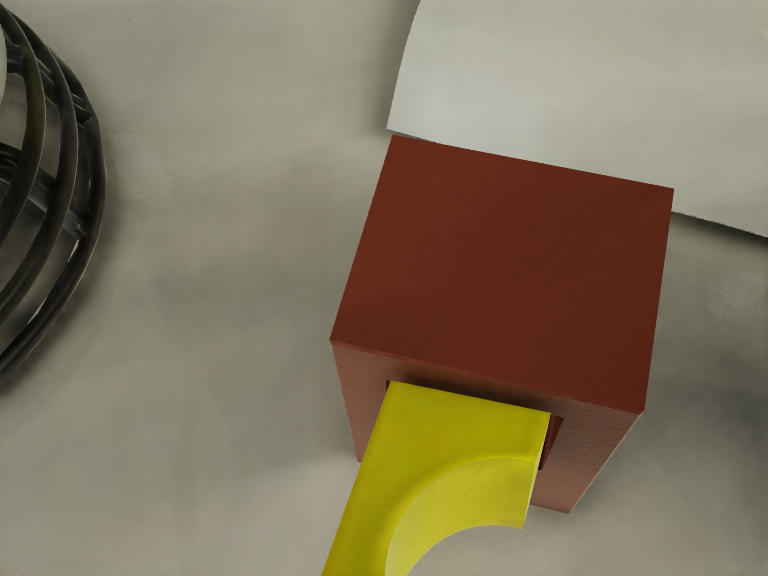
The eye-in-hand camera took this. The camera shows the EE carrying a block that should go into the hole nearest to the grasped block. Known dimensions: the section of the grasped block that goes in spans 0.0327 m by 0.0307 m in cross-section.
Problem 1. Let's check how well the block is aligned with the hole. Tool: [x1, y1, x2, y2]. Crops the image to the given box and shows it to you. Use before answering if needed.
[310, 216, 670, 576]
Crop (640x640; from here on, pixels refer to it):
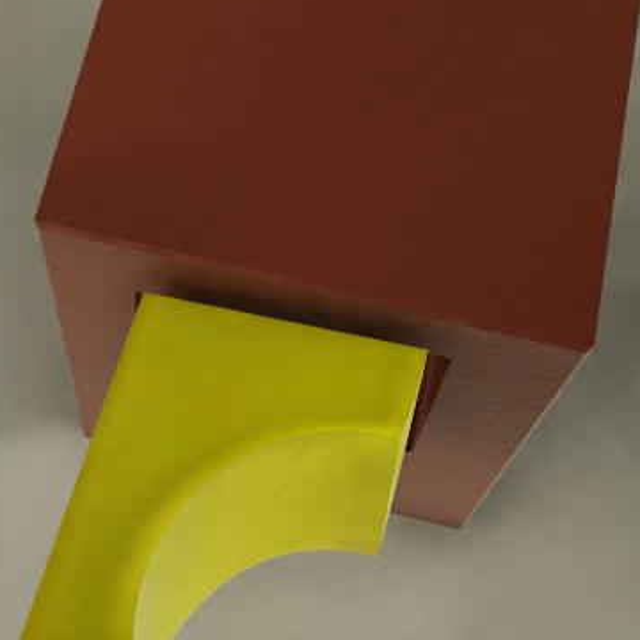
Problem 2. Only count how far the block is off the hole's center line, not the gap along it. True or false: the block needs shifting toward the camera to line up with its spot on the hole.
False
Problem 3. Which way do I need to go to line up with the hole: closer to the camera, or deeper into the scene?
Deeper into the scene.
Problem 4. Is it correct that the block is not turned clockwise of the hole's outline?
Yes
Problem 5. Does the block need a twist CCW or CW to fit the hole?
It needs a 2.1° twist CW.
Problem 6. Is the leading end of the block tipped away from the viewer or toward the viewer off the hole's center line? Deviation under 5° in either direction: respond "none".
away
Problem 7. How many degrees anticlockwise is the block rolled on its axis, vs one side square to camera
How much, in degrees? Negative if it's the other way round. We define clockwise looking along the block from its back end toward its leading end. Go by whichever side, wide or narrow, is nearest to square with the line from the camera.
4.5
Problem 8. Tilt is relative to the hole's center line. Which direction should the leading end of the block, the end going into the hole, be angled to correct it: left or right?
left
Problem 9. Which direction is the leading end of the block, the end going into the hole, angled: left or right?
right
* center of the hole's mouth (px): (280, 374)
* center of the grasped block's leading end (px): (276, 380)
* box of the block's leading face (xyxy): [139, 269, 434, 479]
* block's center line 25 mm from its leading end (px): (213, 595)
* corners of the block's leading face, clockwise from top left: (139, 269), (434, 347), (397, 479), (144, 408)
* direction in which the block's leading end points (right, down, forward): [0.30, -0.78, 0.55]
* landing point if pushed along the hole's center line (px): (283, 347)
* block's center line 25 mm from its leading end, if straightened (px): (224, 609)
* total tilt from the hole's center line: 9.9°
